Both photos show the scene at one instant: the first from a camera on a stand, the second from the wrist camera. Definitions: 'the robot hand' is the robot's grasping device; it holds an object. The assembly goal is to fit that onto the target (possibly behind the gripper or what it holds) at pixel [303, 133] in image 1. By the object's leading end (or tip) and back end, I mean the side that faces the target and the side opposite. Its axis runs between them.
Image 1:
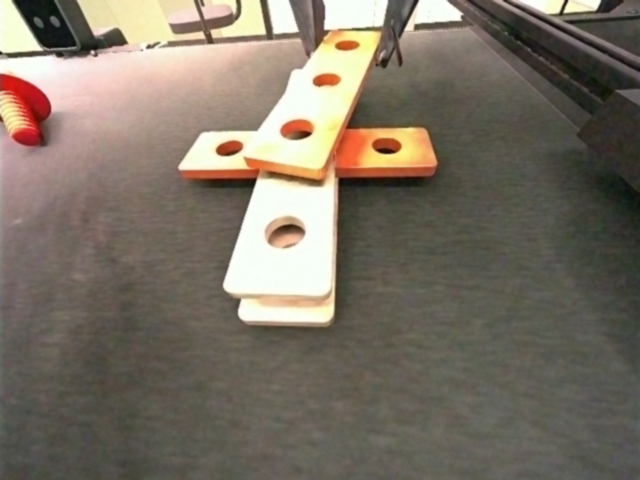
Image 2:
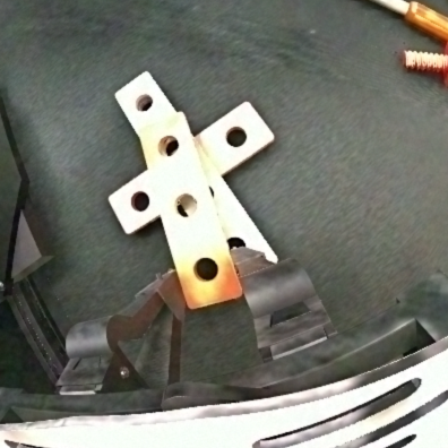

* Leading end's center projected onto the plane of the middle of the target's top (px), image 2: [190, 207]
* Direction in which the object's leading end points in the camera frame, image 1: [0.08, 0.52, 0.85]
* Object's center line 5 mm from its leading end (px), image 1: [327, 79]
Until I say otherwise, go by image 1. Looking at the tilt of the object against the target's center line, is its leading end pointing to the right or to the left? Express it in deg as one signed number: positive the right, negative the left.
1
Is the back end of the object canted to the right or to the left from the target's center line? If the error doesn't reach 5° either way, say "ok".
ok
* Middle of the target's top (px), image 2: [186, 169]
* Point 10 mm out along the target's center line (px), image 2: [182, 166]
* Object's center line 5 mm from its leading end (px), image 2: [185, 205]
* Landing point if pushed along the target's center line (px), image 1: [328, 109]
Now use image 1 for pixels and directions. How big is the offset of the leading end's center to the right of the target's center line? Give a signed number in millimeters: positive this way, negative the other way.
12.4
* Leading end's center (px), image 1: [328, 92]
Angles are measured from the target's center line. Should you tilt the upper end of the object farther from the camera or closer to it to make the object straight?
farther
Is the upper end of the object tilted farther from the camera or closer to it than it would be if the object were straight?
closer
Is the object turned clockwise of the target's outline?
Yes.
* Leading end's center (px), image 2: [187, 207]
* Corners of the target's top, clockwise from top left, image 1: [292, 69], [338, 66], [332, 296], [218, 293]
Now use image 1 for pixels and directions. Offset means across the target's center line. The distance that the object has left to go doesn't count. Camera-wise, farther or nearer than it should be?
Farther
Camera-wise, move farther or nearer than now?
Nearer
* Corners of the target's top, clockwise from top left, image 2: [112, 94], [147, 69], [280, 261], [236, 290]
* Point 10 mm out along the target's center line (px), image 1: [300, 109]
